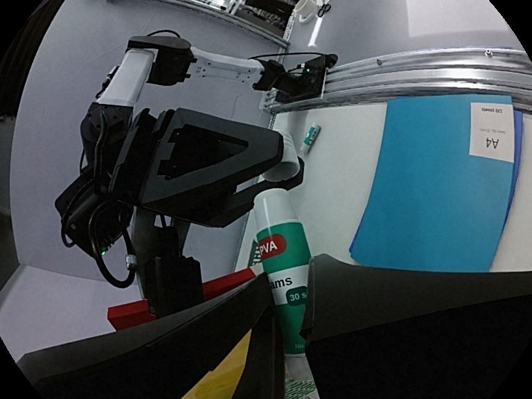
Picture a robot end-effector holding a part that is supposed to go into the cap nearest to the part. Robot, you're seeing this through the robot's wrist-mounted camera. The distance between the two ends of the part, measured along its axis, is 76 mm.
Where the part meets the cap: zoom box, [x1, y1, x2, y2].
[150, 110, 400, 360]
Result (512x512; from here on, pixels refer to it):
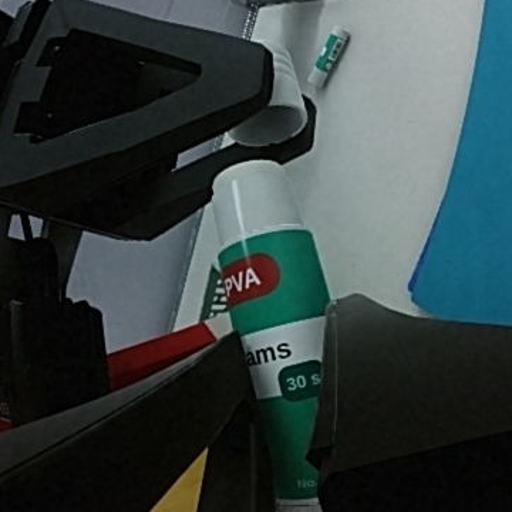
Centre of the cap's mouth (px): (267, 126)
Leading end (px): (247, 177)
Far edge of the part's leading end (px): (251, 191)
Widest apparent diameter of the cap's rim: 73 px
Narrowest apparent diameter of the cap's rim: 37 px
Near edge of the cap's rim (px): (265, 105)
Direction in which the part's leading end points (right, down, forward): [-0.21, -0.88, 0.43]
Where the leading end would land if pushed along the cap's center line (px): (237, 118)
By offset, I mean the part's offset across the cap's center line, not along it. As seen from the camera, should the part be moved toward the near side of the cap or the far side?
far
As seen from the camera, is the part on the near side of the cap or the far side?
near
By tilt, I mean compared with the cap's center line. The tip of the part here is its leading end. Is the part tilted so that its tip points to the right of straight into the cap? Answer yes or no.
no
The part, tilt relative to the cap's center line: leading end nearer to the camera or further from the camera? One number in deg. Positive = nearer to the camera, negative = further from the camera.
-1
